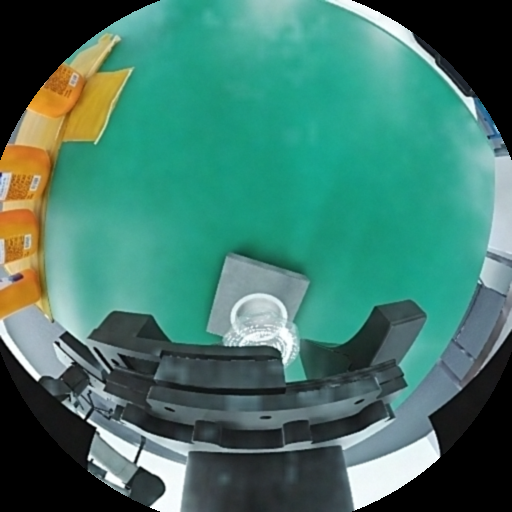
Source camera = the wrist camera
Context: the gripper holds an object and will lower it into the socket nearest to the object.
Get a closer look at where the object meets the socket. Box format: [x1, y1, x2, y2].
[210, 270, 310, 370]
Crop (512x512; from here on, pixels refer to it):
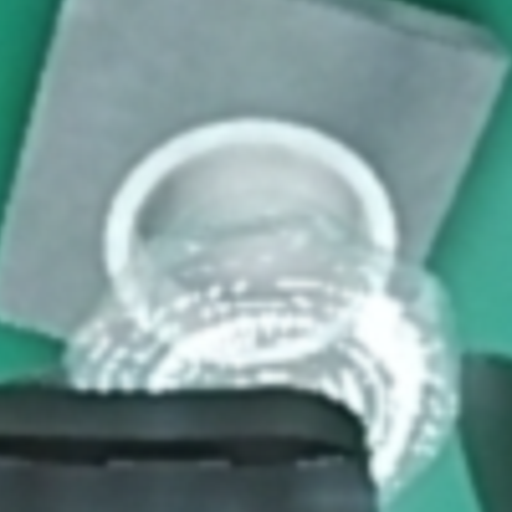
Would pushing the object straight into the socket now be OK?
No. Move the object 1 mm left and 2 mm to the near side. Then guide it straight in.
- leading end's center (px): [259, 277]
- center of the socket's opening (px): [251, 251]
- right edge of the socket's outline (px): [373, 242]
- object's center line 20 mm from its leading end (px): [263, 337]
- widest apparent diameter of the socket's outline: 244 px
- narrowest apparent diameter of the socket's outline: 204 px
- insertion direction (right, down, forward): [-0.02, -0.21, 0.98]
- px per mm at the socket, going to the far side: 4.2
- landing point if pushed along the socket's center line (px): [257, 260]
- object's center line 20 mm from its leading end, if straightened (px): [263, 337]
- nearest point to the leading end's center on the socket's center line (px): [252, 268]
